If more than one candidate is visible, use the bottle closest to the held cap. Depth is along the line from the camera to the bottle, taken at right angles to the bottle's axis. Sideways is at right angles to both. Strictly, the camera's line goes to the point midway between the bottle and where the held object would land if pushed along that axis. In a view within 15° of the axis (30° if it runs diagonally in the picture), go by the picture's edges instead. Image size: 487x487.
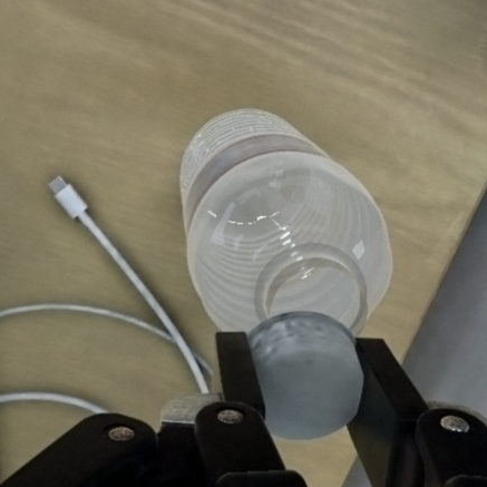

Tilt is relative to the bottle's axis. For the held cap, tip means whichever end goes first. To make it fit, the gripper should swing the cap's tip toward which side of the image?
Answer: Left

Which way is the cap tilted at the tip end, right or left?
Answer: Right

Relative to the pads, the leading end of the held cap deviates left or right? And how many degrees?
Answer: Left, 1 degree

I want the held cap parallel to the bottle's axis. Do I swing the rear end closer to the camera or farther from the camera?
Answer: Closer

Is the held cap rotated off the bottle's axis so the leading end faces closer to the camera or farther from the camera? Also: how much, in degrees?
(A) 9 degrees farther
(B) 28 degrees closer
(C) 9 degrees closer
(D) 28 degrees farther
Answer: C

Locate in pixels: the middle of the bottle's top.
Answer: (312, 302)

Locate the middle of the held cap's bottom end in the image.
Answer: (296, 363)

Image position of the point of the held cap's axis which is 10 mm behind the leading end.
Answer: (303, 390)

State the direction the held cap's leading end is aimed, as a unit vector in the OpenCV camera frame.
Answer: [-0.01, -0.49, 0.87]

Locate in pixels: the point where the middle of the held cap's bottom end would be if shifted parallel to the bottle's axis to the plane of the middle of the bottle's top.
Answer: (278, 315)
